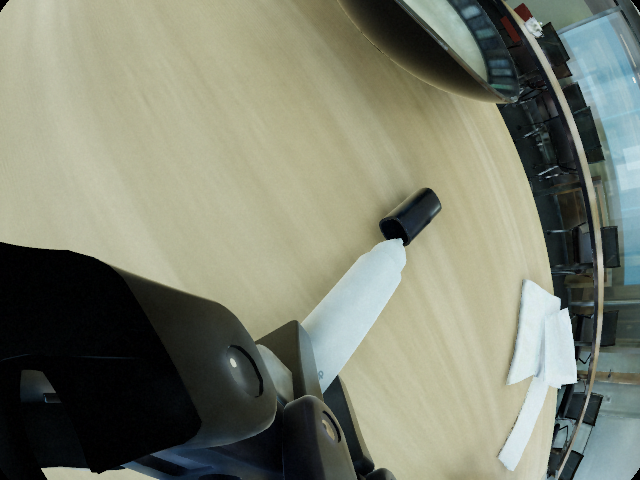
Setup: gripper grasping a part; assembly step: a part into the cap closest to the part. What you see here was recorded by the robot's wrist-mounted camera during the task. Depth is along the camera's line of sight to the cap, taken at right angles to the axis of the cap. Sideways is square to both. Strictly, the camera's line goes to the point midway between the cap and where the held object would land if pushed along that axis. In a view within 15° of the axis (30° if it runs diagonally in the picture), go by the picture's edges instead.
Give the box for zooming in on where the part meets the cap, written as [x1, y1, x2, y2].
[330, 200, 450, 320]
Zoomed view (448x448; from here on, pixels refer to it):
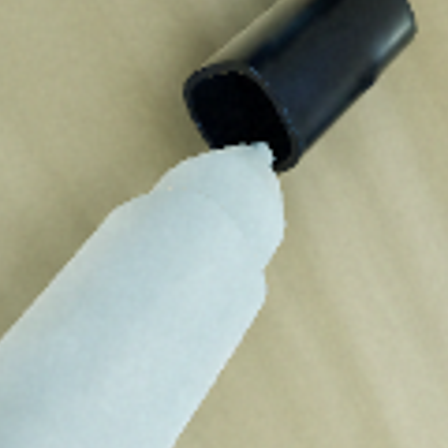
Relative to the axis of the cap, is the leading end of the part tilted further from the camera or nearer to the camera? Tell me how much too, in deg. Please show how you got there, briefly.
If it were straight, the part would be seen about 51° from end-on
It's seen about 37° from end-on
Its rear end leans 51 - 37 = 14° nearer to the camera, so its leading end points further from the camera
Answer: Further, 14°
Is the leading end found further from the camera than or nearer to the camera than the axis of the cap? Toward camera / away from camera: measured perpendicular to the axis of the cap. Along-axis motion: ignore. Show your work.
Leading end at (262, 150), cap at (239, 122)
Gap along the axis ≈ 3.5 mm
Pushed straight in, it lands at (277, 136)
Its miss has a component of 18.5 px nearer to the camera
Scale that way ≈ 4.78 px/mm
Offset = 18.5 / 4.78 = 3.9 mm
Answer: Nearer
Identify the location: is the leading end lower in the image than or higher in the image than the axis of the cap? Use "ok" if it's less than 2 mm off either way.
Lower
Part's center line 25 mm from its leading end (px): (184, 260)
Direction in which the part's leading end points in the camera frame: [0.57, -0.49, 0.66]
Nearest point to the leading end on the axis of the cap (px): (224, 135)
